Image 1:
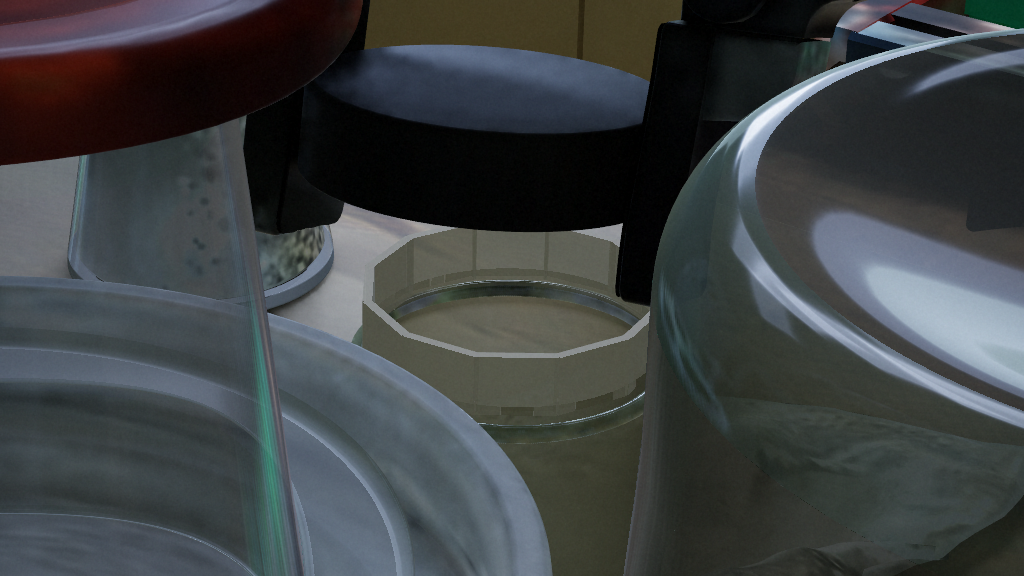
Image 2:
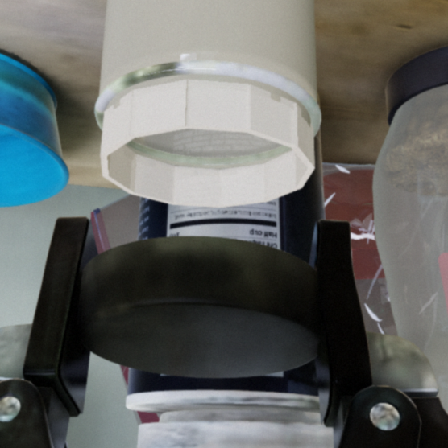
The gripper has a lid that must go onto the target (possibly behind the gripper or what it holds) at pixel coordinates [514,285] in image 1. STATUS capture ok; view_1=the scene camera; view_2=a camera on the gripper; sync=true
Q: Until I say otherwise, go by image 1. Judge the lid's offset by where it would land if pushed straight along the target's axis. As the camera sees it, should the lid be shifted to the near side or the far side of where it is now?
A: the far side

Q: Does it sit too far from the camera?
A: No.

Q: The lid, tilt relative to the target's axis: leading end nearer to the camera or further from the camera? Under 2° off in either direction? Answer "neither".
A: Nearer

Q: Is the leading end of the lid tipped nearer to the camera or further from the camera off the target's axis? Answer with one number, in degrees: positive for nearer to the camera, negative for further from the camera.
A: 8

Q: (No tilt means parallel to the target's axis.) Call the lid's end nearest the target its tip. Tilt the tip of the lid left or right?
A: Right

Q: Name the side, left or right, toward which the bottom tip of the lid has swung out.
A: left

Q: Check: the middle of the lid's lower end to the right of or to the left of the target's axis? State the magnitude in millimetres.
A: 5 mm left

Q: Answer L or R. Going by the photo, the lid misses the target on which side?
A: L
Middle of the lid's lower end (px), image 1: [482, 179]
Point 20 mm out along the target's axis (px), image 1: [517, 159]
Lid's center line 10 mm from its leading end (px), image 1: [489, 108]
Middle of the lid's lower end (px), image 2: [201, 285]
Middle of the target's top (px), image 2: [205, 172]
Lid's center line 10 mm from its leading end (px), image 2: [200, 331]
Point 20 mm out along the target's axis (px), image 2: [203, 265]
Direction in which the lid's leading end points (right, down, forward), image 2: [0.03, -0.86, 0.52]
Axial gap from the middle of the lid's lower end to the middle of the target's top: 22 mm
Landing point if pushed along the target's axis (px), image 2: [204, 191]
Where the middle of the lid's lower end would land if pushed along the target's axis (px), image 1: [479, 317]

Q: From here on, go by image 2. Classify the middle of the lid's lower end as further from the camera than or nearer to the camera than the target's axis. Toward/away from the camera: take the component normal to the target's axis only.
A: Further
